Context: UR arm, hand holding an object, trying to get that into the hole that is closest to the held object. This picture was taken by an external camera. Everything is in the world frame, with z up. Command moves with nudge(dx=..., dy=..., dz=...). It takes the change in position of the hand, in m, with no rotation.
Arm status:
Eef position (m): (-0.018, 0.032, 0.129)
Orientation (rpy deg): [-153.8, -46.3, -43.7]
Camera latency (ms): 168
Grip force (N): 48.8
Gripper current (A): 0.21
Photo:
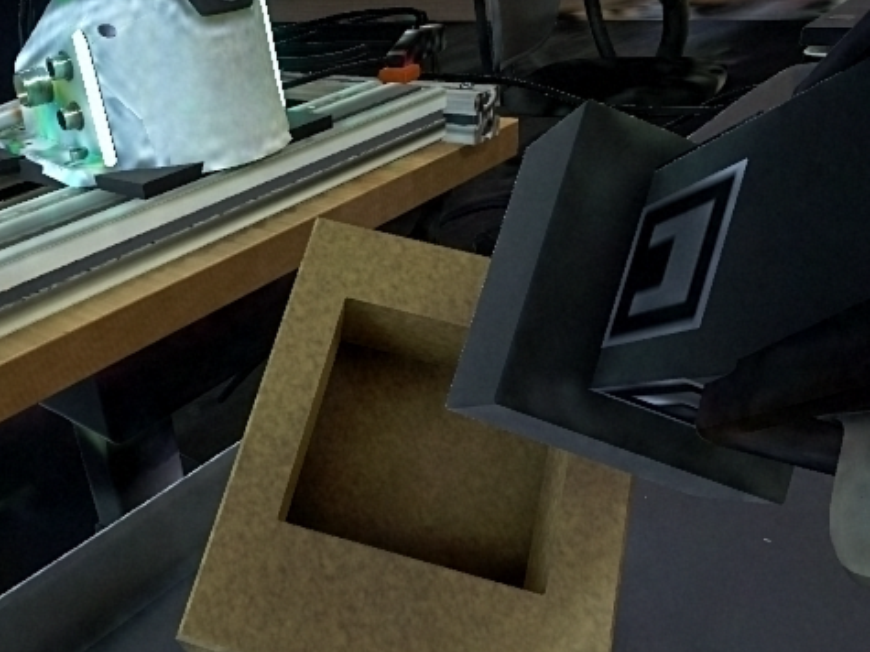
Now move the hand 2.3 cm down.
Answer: nudge(dx=0.000, dy=0.000, dz=-0.023)
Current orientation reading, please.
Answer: [-153.8, -46.3, -43.7]
